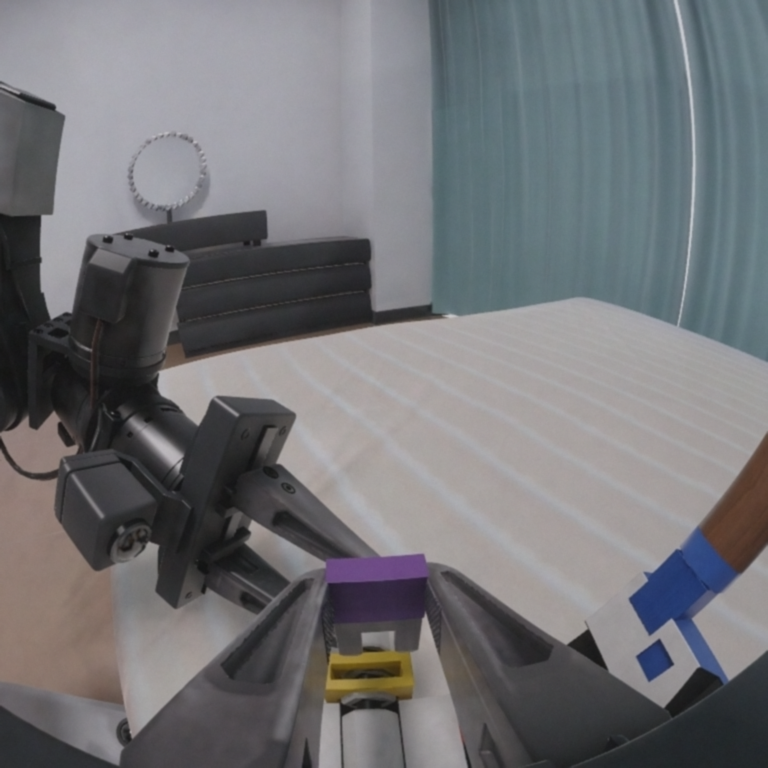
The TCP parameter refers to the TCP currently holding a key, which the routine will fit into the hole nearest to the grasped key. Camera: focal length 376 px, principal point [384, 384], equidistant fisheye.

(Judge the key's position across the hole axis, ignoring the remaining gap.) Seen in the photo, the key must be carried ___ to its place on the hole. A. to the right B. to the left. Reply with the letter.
B
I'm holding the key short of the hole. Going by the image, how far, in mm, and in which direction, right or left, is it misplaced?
4.6 mm, right
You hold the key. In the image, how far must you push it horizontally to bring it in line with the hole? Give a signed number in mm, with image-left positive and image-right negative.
+4.6 mm
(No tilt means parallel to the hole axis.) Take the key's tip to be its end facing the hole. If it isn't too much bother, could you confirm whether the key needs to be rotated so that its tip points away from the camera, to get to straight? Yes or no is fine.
Yes
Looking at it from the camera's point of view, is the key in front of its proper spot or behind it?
front
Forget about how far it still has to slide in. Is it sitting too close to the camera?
Yes
